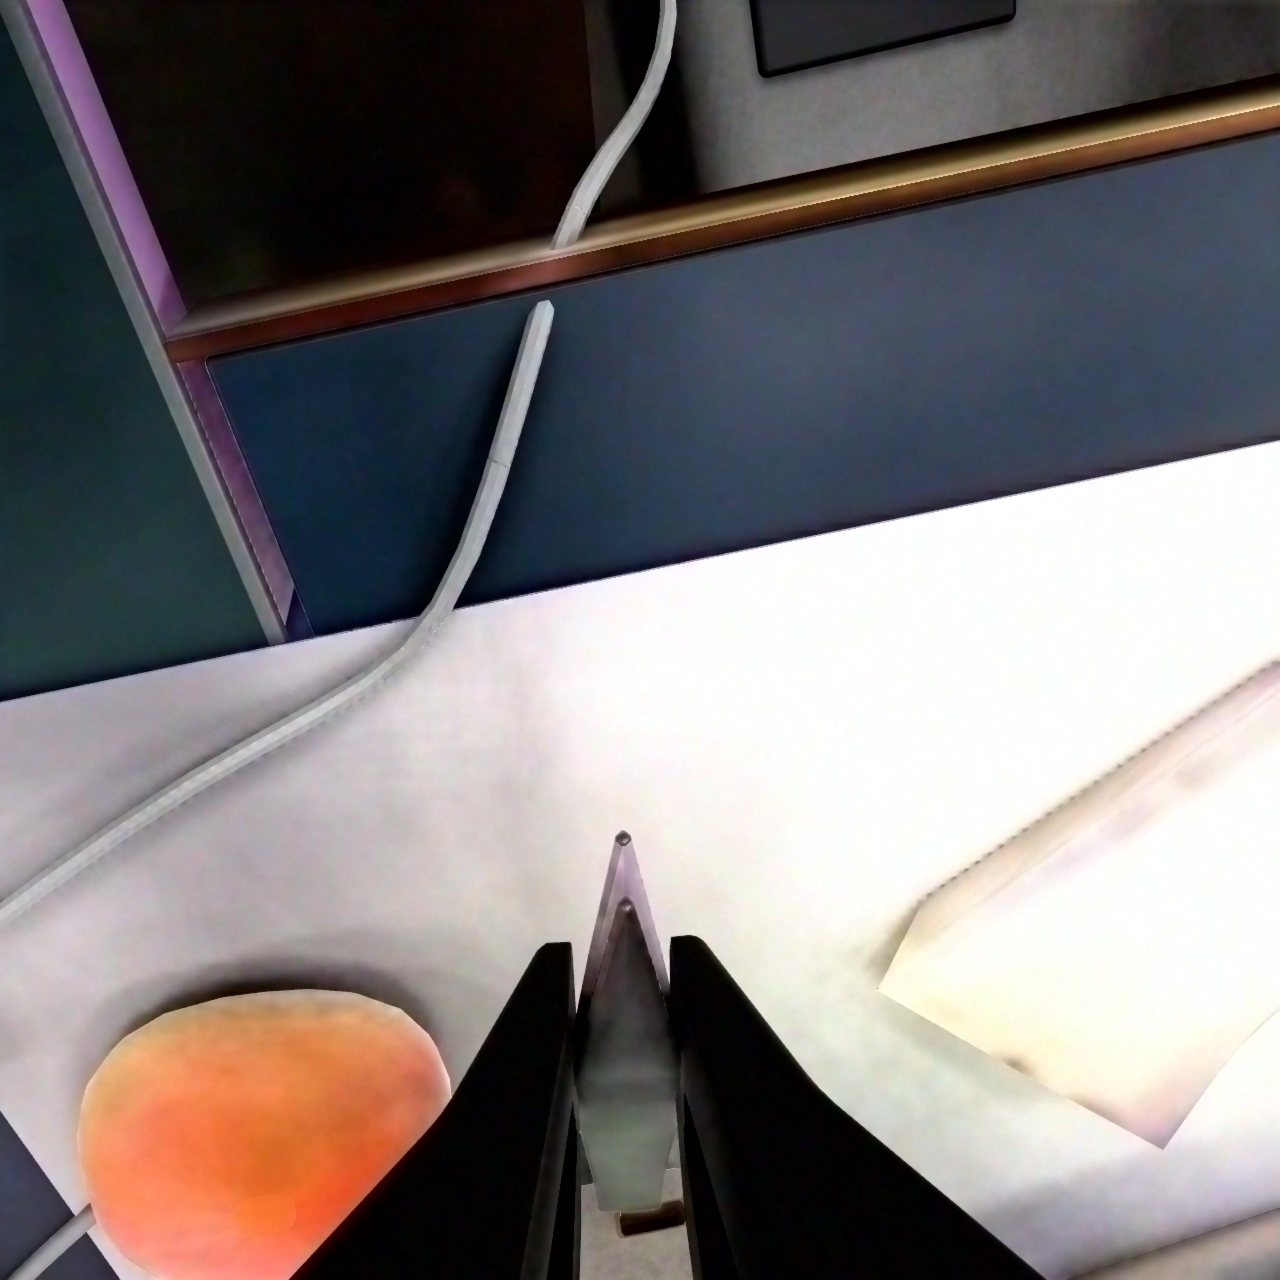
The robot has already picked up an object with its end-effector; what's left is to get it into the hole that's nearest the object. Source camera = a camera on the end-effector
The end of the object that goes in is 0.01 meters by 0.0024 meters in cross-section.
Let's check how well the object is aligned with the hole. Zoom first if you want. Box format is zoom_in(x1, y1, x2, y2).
zoom_in(510, 1070, 720, 1280)
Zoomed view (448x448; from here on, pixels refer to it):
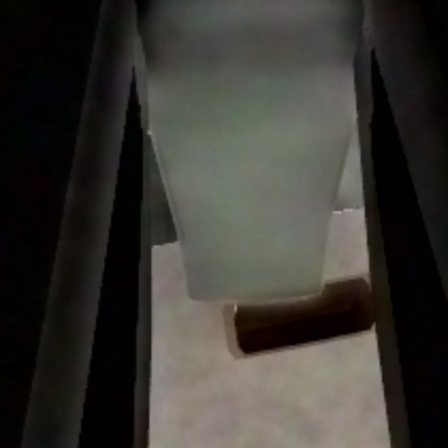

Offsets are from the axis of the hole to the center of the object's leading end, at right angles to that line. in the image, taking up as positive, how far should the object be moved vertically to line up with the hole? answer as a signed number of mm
+1.9 mm

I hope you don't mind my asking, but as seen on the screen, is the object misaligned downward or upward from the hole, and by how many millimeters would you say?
Downward, 1.9 mm

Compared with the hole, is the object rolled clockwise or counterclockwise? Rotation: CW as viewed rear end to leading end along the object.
Clockwise

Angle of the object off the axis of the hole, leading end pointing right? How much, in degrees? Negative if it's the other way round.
1.7

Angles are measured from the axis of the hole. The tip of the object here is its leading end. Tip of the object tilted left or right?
Right

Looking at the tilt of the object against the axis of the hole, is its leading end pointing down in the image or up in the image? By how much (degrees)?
Up, 0.1°

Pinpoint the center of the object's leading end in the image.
(254, 286)

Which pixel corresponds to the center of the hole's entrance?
(304, 315)

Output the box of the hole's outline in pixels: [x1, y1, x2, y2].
[231, 276, 377, 356]

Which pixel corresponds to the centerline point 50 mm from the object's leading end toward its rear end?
(252, 143)

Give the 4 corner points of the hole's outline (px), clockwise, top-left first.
(231, 302), (367, 276), (377, 329), (239, 356)

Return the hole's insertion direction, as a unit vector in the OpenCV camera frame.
[-0.04, 0.58, 0.81]

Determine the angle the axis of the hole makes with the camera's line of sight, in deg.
8.2°

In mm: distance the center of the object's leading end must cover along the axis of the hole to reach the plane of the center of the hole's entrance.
Hard to tell from nearly end-on: about 10 to 33 mm. A side view would settle it.

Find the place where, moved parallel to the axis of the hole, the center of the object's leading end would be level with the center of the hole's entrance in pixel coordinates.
(245, 340)
